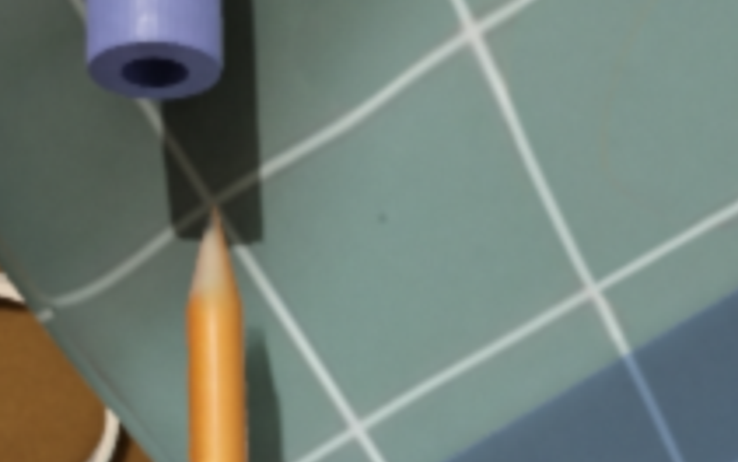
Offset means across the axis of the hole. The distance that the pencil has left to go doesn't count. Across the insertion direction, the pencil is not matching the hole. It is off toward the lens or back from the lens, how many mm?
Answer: Back from the lens, 5 mm.
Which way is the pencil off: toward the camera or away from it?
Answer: Away from the camera, 5 mm.
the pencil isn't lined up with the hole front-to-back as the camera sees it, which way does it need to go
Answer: forward, toward the camera
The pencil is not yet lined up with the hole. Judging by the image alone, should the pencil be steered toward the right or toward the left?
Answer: Toward the left
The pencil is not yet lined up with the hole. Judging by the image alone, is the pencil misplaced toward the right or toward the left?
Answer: Toward the right
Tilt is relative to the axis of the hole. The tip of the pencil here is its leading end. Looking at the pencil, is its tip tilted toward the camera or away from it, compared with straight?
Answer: away
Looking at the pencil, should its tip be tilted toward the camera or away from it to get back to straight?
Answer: toward
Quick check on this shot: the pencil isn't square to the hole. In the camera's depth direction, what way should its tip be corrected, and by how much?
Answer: Toward the camera, 5°
